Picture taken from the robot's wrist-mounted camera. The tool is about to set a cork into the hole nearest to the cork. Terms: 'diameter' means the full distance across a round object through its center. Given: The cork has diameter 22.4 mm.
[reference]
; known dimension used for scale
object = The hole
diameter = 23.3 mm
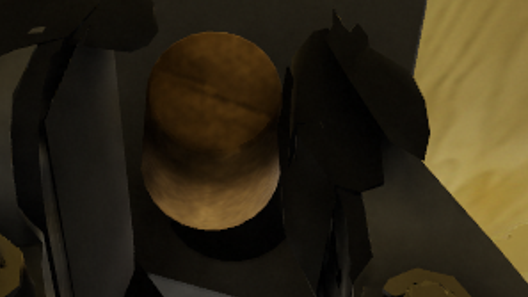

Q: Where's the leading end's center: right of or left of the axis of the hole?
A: left
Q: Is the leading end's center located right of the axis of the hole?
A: no
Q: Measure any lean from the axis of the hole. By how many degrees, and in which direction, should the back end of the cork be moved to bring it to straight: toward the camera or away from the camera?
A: 11°, away from the camera
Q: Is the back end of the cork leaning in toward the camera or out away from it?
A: toward
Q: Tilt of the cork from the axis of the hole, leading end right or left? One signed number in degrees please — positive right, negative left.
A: -1
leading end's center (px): (210, 162)
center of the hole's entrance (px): (231, 197)
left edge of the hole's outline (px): (163, 194)
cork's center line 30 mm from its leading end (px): (214, 91)
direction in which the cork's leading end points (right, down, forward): [0.00, 0.41, 0.91]
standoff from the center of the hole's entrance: 12.5 mm
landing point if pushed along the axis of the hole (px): (210, 197)
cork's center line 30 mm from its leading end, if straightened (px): (213, 55)
